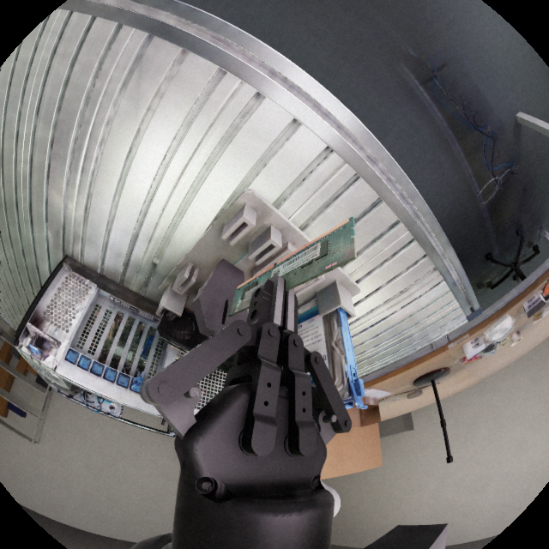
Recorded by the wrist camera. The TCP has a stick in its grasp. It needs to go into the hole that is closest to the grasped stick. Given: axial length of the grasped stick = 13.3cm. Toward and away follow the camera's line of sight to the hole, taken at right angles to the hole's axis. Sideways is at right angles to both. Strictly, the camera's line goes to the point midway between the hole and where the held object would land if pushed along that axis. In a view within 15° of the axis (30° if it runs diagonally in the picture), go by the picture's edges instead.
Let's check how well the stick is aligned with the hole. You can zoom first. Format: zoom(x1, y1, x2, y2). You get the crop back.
zoom(140, 200, 320, 380)
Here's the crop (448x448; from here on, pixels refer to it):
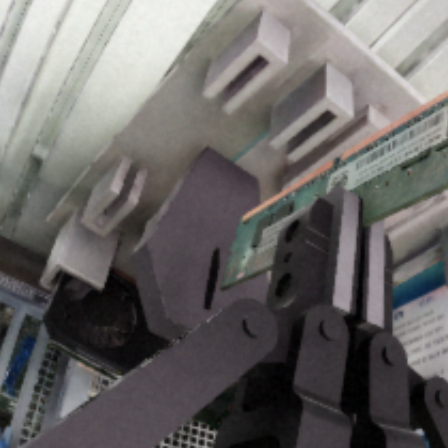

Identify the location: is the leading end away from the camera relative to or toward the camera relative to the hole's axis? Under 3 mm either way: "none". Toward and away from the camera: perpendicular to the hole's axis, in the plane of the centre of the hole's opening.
Toward

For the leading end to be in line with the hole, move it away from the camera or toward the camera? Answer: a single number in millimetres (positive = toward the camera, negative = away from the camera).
-10.3

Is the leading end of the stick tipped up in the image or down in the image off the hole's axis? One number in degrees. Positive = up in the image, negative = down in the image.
4

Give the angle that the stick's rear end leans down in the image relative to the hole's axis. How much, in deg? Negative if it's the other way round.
4

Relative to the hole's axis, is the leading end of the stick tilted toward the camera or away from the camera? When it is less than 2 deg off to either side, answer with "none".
Away

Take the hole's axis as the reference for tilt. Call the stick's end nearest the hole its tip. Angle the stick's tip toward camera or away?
toward
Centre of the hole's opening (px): (212, 277)
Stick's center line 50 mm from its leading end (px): (309, 211)
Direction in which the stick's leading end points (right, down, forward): [-0.61, 0.34, 0.71]
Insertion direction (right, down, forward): [-0.70, 0.50, 0.51]
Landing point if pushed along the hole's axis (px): (193, 281)
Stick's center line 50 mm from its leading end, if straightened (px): (324, 185)
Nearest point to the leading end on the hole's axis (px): (251, 250)
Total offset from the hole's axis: 10.9 mm
